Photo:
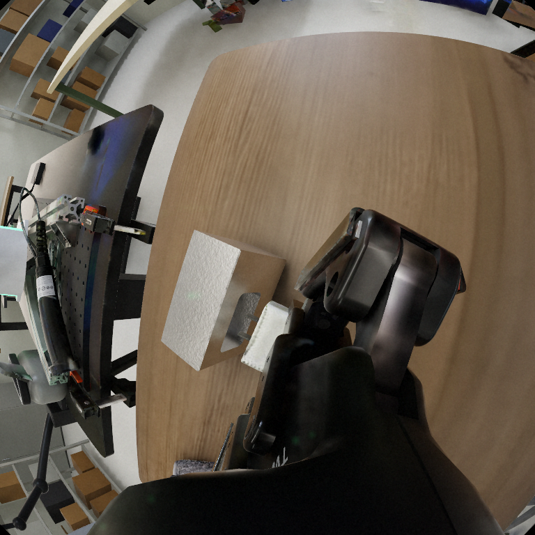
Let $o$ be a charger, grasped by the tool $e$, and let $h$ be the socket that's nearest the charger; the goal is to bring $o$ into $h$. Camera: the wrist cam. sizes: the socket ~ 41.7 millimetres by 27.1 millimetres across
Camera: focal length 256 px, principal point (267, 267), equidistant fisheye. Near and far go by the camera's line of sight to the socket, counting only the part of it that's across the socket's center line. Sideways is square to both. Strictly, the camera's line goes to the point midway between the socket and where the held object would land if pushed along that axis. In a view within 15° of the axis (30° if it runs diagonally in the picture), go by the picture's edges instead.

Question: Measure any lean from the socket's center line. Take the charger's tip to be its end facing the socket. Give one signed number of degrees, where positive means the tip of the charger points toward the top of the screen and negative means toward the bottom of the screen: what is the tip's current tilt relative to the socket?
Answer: -4

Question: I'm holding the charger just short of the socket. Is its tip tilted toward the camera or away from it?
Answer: Toward the camera.

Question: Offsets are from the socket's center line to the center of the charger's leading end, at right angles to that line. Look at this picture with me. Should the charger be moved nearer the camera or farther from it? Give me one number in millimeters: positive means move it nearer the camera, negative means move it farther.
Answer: -9.9 mm

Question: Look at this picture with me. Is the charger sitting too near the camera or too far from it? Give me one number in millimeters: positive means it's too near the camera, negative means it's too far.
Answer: +9.9 mm

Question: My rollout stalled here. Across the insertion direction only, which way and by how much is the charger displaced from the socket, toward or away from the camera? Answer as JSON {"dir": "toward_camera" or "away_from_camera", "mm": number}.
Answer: {"dir": "toward_camera", "mm": 9.9}
